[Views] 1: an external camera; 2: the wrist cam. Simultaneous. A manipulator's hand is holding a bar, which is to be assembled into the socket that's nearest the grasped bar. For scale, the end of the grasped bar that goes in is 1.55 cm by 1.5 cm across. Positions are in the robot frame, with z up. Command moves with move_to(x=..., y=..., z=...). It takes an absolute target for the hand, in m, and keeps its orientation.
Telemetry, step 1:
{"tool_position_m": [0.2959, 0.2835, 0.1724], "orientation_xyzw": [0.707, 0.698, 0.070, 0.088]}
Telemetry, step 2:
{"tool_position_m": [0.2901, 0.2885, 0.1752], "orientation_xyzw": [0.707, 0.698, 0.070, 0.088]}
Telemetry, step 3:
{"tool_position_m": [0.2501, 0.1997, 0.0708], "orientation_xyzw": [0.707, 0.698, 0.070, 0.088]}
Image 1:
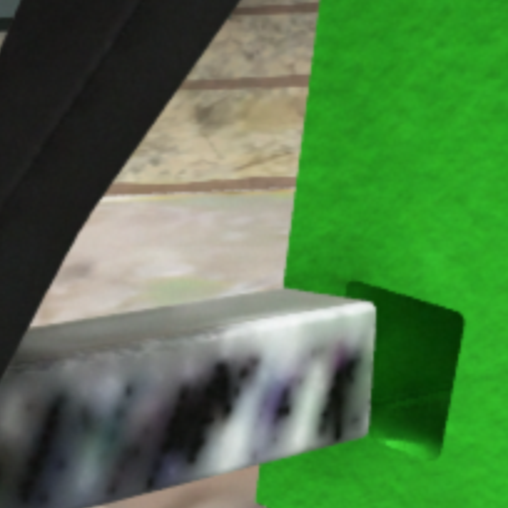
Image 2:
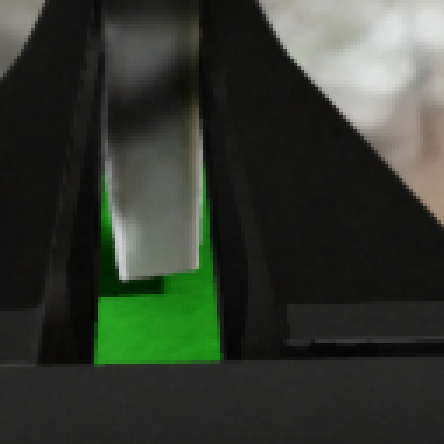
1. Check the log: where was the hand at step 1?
[0.2959, 0.2835, 0.1724]
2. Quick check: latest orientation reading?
[0.707, 0.698, 0.070, 0.088]
